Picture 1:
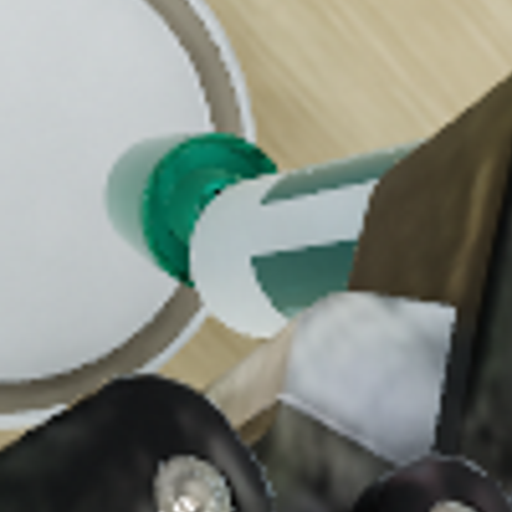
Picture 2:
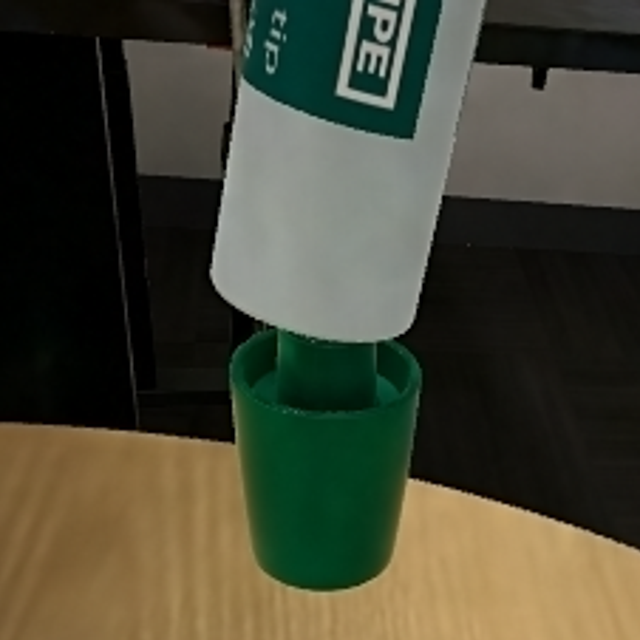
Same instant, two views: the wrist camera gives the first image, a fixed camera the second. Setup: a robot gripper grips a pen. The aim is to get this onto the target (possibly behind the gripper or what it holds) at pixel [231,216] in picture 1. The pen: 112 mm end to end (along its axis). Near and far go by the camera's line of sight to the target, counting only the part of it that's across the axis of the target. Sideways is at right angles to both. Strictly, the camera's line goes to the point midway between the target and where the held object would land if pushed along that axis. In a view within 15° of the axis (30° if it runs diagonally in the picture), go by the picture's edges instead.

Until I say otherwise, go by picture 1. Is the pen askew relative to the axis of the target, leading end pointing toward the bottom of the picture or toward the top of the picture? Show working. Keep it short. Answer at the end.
Leading end at (262, 258)
20 mm back along its center line: (336, 246)
If it were straight, that would be at (327, 280)
The difference has a component of 35.4 px toward the top of the picture
At about 9.51 px/mm, that's 35.4 / 9.51 = 3.7 mm
Its back end leans asin(3.7 / 20) = 11° that way, so its leading end points toward the bottom of the picture
=> down

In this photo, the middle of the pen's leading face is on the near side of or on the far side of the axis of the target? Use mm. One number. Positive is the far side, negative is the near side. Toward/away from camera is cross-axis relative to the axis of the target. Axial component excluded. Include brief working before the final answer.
Picture 1: leading end at (262, 258), target at (231, 216)
Picture 2: leading end at (313, 300), target at (328, 320)
Let g be the gap along the axis, d the offset away from picture 1's camera, and s the offset downward in picture 1
s ≈ 3.5 mm
In picture 1 it looks 4.8 mm out along the axis: 0.34 g + 0.94 d - 0.02 s = 4.8
In picture 2 it looks 1.8 mm out along the axis: 0.88 g - 0.41 d - 0.23 s = 1.8
Solving: g = 4.6 mm, d = 3.5 mm
=> 3.5
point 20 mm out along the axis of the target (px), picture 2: (332, 111)
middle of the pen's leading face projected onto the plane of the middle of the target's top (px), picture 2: (313, 344)
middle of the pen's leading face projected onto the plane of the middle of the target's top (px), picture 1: (249, 253)
